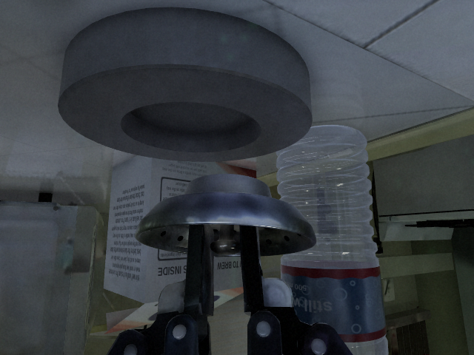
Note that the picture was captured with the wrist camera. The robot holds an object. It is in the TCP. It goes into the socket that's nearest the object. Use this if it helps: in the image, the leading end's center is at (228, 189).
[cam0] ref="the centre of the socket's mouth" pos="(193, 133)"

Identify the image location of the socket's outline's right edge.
(260, 134)
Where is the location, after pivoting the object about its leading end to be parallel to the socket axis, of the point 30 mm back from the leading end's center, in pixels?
(228, 253)
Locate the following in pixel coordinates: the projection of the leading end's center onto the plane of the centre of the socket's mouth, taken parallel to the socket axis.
(228, 127)
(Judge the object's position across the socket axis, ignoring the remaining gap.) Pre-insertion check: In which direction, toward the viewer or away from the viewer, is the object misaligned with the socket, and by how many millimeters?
Toward the viewer, 9.9 mm
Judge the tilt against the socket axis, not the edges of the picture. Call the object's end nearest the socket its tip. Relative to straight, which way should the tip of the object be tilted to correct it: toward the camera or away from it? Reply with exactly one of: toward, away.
toward
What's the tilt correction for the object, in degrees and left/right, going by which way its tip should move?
3° left
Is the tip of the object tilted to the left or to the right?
The tip is tilted to the right.
